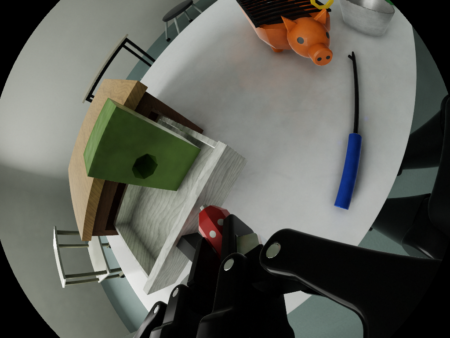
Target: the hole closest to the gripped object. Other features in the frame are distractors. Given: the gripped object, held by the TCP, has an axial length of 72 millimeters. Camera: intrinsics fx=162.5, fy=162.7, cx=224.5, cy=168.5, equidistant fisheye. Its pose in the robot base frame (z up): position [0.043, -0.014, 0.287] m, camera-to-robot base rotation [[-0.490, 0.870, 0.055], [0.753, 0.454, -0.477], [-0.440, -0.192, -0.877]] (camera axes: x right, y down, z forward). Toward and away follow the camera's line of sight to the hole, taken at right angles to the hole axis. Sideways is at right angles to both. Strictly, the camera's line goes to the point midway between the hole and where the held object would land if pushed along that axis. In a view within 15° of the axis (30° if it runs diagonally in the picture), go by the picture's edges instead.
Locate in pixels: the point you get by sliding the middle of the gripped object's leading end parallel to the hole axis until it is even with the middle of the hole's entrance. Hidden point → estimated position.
(162, 166)
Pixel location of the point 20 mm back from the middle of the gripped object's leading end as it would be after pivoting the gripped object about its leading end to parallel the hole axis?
(223, 224)
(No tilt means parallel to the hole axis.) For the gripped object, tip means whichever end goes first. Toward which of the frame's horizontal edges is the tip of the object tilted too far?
Toward the top edge
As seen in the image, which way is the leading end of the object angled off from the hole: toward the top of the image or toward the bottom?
top
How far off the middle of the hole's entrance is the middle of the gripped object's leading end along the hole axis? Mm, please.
55.5 mm
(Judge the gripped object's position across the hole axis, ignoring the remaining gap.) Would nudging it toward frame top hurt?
Yes
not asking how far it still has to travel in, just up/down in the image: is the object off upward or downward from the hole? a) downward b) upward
b
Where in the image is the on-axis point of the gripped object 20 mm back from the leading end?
(219, 229)
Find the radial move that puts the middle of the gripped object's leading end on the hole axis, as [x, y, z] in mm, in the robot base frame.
[4.5, -0.3, 17.3]
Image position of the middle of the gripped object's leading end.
(203, 206)
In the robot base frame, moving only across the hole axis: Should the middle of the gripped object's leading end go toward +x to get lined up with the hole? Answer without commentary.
yes
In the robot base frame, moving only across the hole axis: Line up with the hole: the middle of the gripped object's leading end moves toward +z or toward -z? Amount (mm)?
+z, 17.3 mm
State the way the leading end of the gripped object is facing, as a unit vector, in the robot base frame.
[-0.28, -0.96, 0.00]
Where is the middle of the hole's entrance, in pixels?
(145, 166)
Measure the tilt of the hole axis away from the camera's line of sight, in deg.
40 degrees
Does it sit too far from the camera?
Yes.
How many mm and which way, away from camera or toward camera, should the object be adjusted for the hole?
13.7 mm toward the camera.
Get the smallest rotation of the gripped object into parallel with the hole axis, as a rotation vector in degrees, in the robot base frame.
[0, 0, 13]
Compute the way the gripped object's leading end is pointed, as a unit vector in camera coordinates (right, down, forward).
[-0.58, -0.68, 0.45]
